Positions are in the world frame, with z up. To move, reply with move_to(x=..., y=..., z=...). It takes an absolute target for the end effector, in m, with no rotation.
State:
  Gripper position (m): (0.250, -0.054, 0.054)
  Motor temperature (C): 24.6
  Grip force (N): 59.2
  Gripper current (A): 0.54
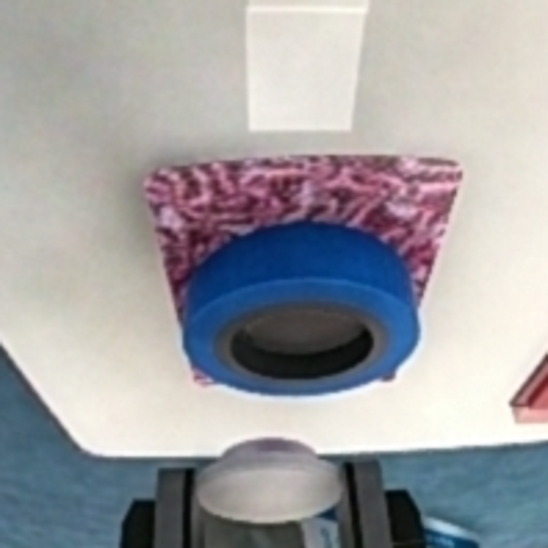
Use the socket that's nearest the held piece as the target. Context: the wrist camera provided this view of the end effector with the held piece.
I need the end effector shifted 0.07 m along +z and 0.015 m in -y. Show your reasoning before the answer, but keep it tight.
Now at (0.250, -0.054, 0.054)
Move by (0.000, -0.015, 0.070)
x: 0.250 + 0.000 = 0.250
y: -0.054 - 0.015 = -0.069
z: 0.054 + 0.070 = 0.124
So: move_to(x=0.250, y=-0.069, z=0.124)
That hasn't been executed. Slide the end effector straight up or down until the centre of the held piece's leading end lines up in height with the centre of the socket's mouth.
move_to(x=0.250, y=-0.054, z=0.031)
